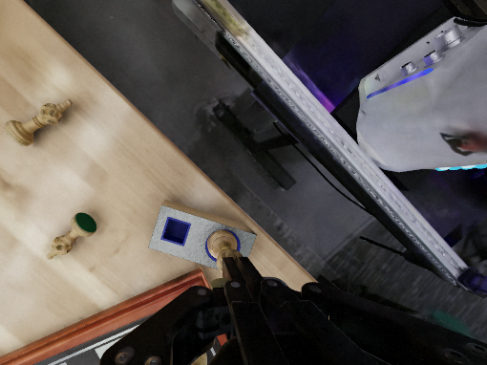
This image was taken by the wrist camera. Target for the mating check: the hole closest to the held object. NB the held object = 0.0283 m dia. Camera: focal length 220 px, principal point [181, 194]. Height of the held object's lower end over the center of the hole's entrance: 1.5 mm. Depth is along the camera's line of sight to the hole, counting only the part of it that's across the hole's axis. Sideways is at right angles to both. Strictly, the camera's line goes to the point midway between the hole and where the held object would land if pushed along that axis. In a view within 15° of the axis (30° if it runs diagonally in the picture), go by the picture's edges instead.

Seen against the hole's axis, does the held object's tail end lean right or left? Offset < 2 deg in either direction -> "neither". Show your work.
Leading end at [221, 243]
30 mm back along its center line: [227, 255]
If it were straight, that would be at [227, 255]
The difference has a component of 0.1 px right
At about 1.18 px/mm, that's 0.1 / 1.18 = 0.1 mm
Its tail end leans asin(0.1 / 30) = 0° that way
Answer: neither

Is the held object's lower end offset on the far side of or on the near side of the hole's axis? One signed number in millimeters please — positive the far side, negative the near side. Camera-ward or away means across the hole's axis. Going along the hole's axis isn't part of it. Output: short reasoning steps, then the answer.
Leading end at [221, 243], hole at [222, 246]
Gap along the axis ≈ 1.5 mm
Pushed straight in, it lands at [221, 242]
Its miss has a component of 3.9 px to the near side
Scale that way ≈ 0.98 px/mm
Offset = 3.9 / 0.98 = 4.0 mm
Answer: -4.0
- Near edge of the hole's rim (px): [216, 233]
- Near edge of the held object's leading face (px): [215, 230]
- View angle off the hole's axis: 22 deg
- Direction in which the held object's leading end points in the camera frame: [0.01, -0.14, 0.99]
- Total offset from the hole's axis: 4.0 mm
